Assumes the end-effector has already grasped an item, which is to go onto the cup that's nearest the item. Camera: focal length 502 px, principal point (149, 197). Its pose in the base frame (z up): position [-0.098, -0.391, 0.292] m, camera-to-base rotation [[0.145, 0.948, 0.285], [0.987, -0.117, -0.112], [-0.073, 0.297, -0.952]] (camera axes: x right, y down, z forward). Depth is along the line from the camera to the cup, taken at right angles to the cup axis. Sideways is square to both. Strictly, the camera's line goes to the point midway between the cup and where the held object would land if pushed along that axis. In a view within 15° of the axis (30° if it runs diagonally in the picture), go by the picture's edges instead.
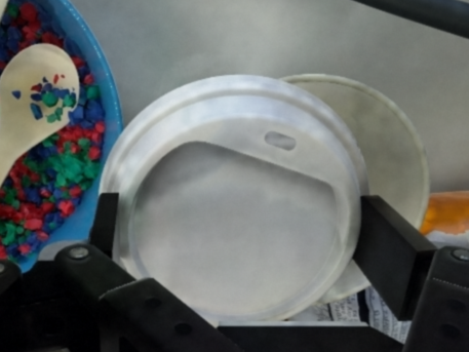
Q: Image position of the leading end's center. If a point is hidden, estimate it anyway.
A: (231, 209)

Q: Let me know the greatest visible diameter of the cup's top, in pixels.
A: 254 px

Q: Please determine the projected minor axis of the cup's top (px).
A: 229 px

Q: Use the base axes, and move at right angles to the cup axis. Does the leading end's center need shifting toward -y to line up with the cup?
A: no

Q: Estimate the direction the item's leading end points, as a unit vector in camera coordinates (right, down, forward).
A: [0.04, -0.40, 0.92]

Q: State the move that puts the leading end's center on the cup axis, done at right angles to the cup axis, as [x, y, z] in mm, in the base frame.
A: [3.3, 26.6, 0.0]

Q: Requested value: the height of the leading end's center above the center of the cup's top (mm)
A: 12 mm

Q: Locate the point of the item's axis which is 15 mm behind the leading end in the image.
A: (236, 229)

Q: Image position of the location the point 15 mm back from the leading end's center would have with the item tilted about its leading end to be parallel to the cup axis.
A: (235, 224)

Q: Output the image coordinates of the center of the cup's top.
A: (303, 199)

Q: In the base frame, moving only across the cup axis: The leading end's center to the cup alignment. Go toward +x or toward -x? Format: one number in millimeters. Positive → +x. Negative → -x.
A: +3

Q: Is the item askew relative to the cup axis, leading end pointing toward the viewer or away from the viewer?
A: toward

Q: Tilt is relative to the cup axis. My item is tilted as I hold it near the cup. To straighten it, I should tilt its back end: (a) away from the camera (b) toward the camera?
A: b

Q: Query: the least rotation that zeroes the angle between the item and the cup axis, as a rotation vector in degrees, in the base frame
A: [1, -6, 0]

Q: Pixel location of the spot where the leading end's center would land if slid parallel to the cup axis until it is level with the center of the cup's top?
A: (228, 199)

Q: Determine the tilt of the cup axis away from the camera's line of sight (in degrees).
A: 21°

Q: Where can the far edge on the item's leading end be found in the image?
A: (282, 308)

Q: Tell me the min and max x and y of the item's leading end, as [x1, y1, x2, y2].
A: [98, 74, 367, 318]
